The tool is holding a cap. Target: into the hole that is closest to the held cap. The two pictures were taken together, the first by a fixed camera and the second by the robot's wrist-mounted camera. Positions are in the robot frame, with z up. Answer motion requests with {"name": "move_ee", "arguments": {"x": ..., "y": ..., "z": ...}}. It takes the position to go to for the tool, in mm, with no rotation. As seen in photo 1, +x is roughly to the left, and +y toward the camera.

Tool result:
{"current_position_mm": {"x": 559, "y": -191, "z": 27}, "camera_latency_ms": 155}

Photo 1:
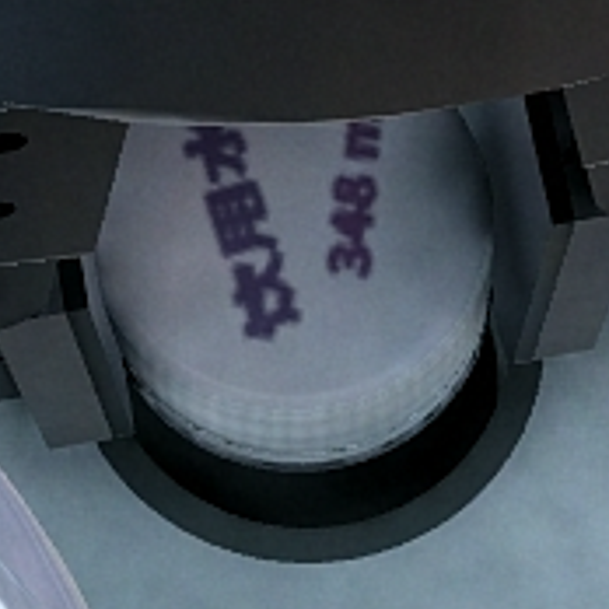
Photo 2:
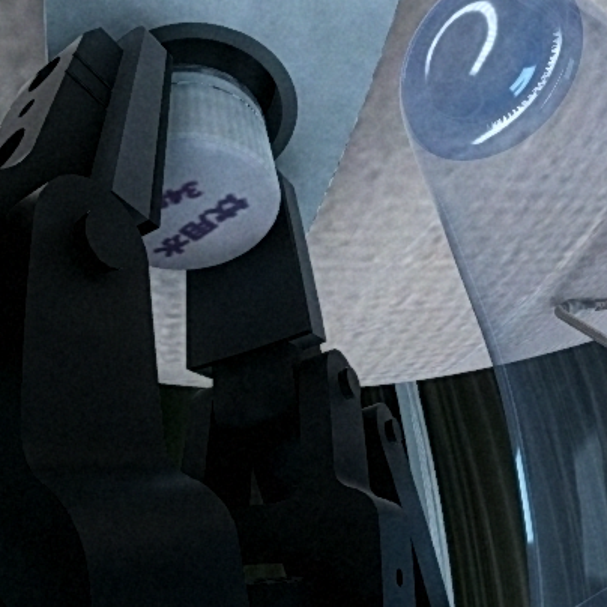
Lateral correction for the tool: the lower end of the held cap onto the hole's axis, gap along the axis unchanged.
{"name": "move_ee", "arguments": {"x": 558, "y": -188, "z": 27}}
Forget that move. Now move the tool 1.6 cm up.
{"name": "move_ee", "arguments": {"x": 559, "y": -191, "z": 43}}
